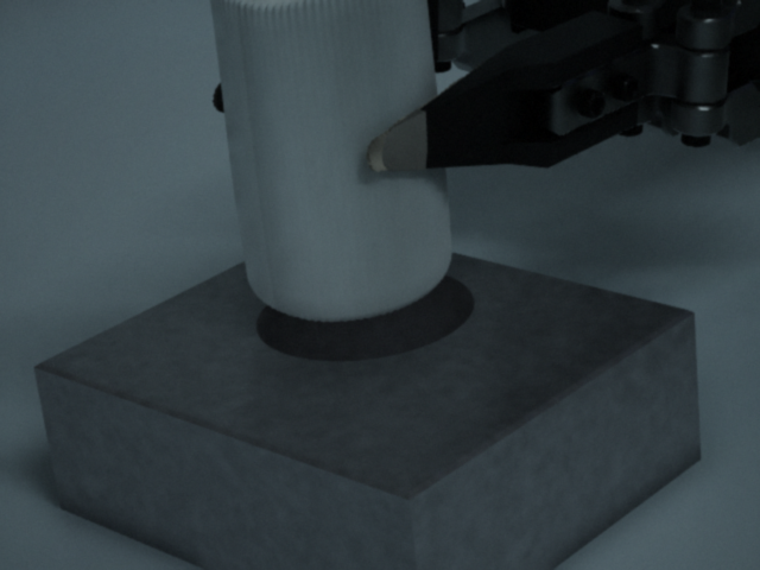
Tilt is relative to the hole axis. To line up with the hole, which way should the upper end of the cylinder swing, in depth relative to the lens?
Away from the lens

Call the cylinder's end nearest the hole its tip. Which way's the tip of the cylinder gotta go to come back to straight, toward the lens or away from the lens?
Toward

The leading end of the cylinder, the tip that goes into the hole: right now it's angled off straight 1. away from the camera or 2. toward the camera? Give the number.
1

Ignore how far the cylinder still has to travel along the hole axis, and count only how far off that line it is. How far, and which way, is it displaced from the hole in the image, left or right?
1.7 mm left

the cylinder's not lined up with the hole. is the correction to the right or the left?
to the right

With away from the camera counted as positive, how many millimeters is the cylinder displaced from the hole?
1.4 mm

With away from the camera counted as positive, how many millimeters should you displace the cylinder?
-1.4 mm

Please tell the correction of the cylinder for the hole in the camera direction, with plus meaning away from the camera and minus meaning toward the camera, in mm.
-1.4 mm
